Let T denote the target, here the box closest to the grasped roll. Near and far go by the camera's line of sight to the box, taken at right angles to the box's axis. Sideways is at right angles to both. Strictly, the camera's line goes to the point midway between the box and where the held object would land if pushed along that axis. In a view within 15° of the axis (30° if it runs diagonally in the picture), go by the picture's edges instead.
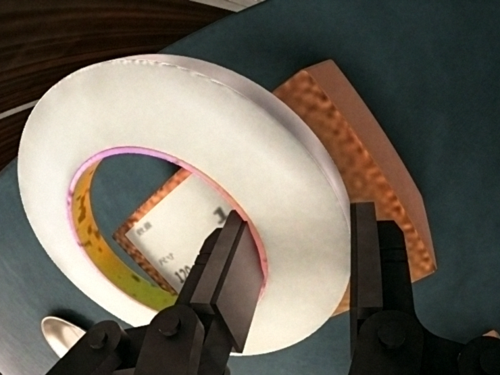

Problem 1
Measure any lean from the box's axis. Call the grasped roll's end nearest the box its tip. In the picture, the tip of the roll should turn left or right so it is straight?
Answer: right
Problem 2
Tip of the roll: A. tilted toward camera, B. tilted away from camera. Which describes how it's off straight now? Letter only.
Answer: A
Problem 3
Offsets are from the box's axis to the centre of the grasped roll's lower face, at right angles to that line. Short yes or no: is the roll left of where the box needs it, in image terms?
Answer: Yes
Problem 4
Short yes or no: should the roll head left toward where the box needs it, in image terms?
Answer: No
